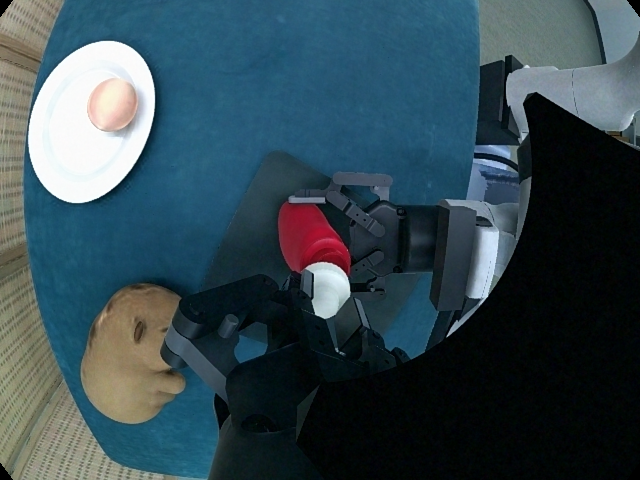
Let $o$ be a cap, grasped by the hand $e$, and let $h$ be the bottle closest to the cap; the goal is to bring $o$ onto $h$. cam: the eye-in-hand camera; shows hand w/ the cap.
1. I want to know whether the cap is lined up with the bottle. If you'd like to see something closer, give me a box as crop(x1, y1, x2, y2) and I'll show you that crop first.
crop(230, 240, 350, 360)
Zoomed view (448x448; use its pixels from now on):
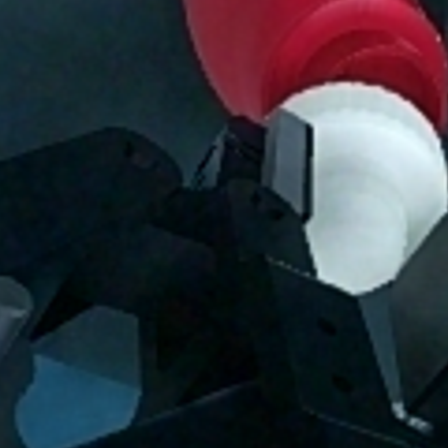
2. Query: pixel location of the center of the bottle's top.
(379, 117)
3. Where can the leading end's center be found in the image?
(345, 174)
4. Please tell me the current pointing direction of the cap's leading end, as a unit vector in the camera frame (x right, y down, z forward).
[-0.01, -0.28, 0.96]
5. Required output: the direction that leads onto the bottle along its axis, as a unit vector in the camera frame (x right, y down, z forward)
[-0.27, -0.26, 0.93]
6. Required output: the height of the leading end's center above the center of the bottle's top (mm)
7.5 mm
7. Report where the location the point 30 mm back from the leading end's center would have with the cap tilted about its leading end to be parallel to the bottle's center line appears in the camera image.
(395, 247)
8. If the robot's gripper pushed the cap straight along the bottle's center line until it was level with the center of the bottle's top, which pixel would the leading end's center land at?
(335, 159)
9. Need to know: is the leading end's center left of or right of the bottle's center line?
left
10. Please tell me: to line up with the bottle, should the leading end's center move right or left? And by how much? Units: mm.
right, 9.3 mm
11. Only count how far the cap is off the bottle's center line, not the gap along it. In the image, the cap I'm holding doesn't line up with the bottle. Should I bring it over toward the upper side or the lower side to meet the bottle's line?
upper
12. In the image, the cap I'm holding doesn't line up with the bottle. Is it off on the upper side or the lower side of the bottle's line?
lower
